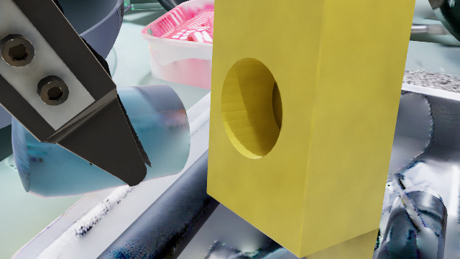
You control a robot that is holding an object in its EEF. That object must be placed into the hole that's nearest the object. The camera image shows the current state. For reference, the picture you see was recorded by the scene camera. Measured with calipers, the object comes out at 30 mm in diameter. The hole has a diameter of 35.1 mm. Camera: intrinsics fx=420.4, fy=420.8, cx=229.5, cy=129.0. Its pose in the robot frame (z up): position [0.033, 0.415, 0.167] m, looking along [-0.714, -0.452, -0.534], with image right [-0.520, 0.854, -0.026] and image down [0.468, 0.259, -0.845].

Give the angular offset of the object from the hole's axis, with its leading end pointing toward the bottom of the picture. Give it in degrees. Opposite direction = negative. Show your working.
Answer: Leading end at (168, 129)
30 mm back along its center line: (75, 143)
If it were straight, that would be at (74, 140)
The difference has a component of 2.6 px toward the bottom of the picture
At about 3.46 px/mm, that's 2.6 / 3.46 = 0.8 mm
Its rear end leans asin(0.8 / 30) = 2° that way, so its leading end points toward the top of the picture
Answer: -2
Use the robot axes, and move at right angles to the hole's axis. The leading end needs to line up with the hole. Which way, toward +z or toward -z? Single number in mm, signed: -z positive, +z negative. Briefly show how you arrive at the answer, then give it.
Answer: Move toward the bottom of the picture ≈ -3.9 mm, along [0.39, 0.34, -0.86]
Move away from the viewer ≈ -8.4 mm, along [-0.29, -0.84, -0.46]
z: -3.9 × -0.86 + -8.4 × -0.46 = 7.2 mm
Answer: -7.2
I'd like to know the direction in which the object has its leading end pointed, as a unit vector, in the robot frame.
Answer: [-0.89, 0.40, -0.21]
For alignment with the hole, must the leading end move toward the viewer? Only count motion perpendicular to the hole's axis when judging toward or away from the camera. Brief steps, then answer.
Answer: Leading end at (168, 129), hole at (248, 108)
Gap along the axis ≈ 27.4 mm
Pushed straight in, it lands at (236, 121)
Its miss has a component of 13.7 px away from the viewer
Scale that way ≈ 1.64 px/mm
Offset = 13.7 / 1.64 = 8.4 mm
Answer: yes
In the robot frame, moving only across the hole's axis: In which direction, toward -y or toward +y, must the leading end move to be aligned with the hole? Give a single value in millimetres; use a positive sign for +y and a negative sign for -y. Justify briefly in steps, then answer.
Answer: Move toward the bottom of the picture ≈ -3.9 mm, along [0.39, 0.34, -0.86]
Move away from the viewer ≈ -8.4 mm, along [-0.29, -0.84, -0.46]
y: -3.9 × 0.34 + -8.4 × -0.84 = 5.7 mm
Answer: 5.7
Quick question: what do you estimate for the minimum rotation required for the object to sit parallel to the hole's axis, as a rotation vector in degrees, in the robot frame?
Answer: [0, -1, -1]
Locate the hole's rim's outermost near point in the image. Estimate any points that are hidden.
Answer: (282, 104)
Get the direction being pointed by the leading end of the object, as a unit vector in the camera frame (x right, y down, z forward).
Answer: [0.81, -0.13, 0.57]
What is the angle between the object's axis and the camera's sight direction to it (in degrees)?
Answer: 64°
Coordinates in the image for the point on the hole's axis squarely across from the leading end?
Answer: (178, 115)
